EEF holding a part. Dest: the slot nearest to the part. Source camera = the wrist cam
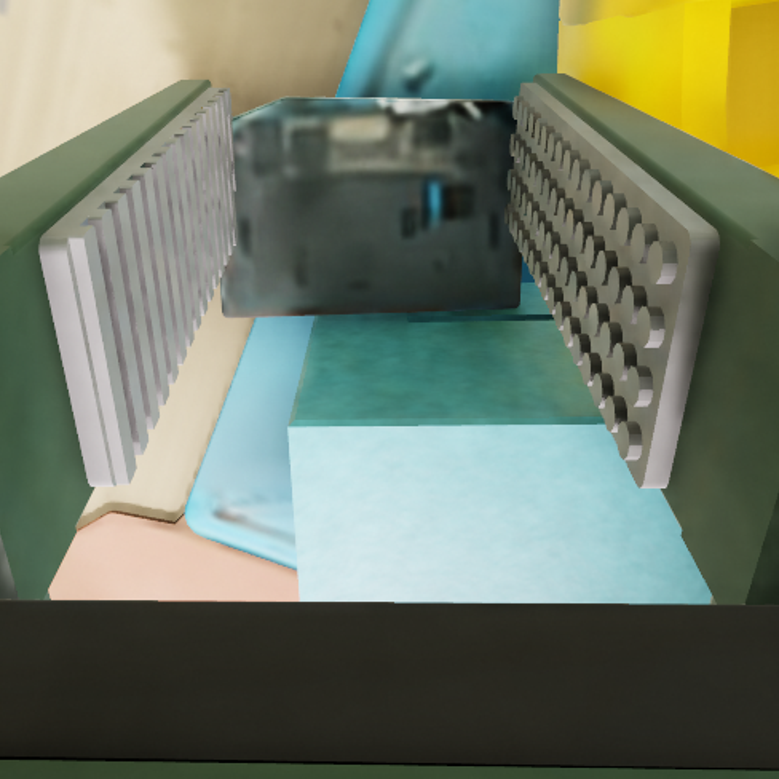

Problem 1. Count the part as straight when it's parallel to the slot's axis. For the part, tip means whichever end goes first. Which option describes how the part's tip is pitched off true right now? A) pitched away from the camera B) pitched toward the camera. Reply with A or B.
B
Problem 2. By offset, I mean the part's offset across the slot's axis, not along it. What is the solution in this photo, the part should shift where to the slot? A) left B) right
B
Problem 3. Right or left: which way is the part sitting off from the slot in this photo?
left
